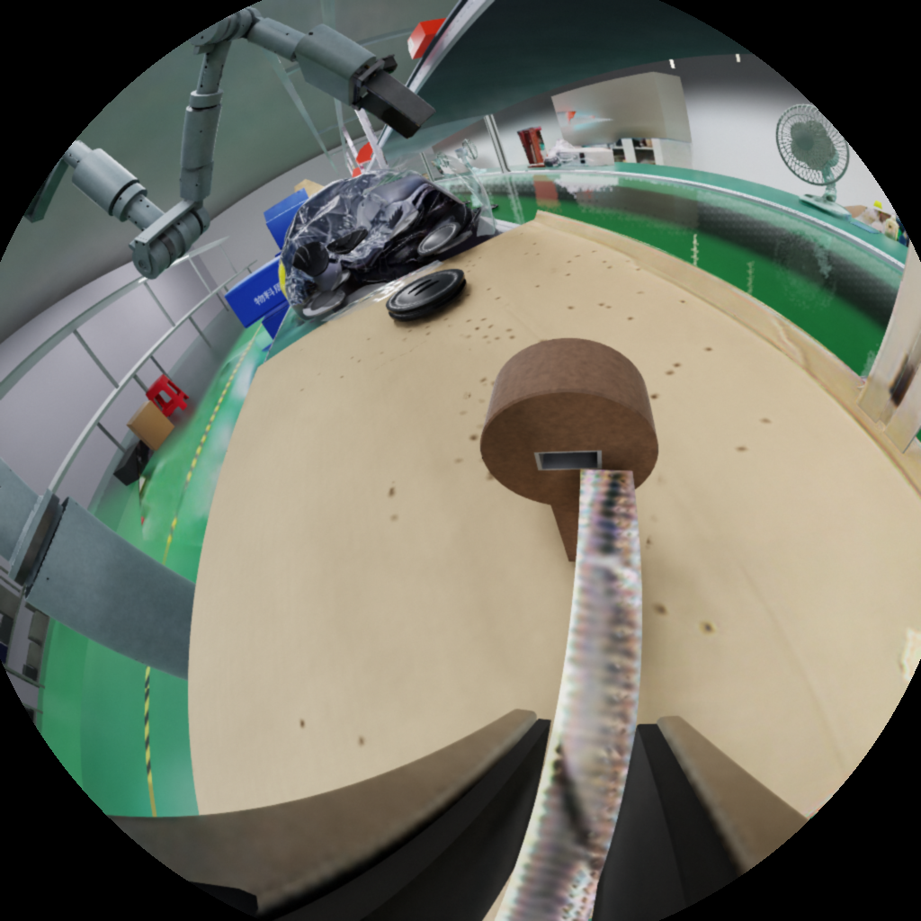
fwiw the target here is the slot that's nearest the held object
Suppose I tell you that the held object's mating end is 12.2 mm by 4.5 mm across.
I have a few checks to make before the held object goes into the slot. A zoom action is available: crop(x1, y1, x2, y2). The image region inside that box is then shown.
crop(430, 400, 730, 700)
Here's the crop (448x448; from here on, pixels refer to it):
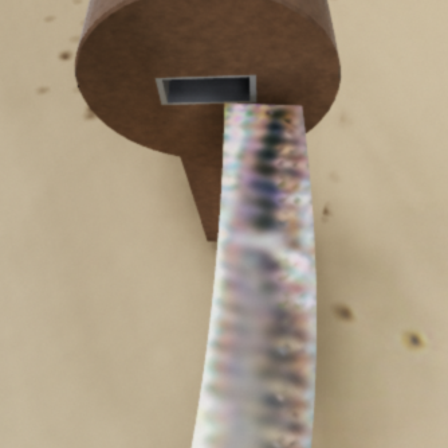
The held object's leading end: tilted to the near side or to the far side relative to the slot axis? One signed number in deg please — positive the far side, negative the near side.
5
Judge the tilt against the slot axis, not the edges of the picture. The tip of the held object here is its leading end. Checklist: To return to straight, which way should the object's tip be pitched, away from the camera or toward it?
The tip should be pitched 5° toward the camera.
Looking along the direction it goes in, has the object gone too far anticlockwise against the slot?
Yes
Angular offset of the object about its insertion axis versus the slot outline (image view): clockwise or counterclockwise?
counterclockwise
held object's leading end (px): [263, 110]
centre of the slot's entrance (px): [207, 90]
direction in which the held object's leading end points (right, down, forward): [0.24, -0.73, 0.64]
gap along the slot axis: 2.5 mm
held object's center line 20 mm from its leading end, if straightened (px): [263, 231]
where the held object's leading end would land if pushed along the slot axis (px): [262, 97]
